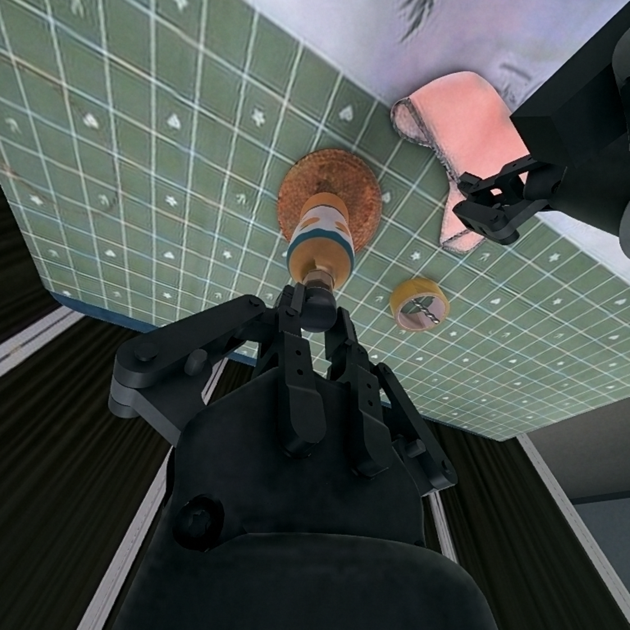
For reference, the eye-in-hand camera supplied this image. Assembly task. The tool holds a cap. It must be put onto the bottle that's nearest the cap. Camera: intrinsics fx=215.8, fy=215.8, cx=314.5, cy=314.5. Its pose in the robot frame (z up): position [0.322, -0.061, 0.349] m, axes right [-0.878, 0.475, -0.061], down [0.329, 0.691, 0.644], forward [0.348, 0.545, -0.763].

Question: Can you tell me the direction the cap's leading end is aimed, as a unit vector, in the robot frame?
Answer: [0.04, 0.06, -1.00]
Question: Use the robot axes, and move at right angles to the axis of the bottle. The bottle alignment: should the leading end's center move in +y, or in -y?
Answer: -y
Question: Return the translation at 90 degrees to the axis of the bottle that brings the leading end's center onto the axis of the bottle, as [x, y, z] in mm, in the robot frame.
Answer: [-2.5, -4.1, 0.0]
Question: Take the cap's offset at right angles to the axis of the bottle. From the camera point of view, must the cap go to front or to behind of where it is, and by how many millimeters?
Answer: To front, 4.8 mm
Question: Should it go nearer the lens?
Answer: Yes
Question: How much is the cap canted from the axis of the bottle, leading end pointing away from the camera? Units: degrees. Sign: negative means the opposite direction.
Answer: 3.9
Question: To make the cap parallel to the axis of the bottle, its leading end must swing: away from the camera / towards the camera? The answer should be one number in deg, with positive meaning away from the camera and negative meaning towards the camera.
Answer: -3.9
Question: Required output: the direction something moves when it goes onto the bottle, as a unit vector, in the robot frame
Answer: [0.00, 0.00, -1.00]
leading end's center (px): (316, 303)
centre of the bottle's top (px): (317, 292)
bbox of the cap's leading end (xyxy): [296, 286, 336, 319]
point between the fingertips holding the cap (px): (315, 310)
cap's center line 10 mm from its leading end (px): (315, 311)
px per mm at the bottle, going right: 1.3
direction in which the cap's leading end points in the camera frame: [0.06, -0.59, 0.80]
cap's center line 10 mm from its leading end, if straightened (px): (315, 312)
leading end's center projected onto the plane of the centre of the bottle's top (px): (316, 297)
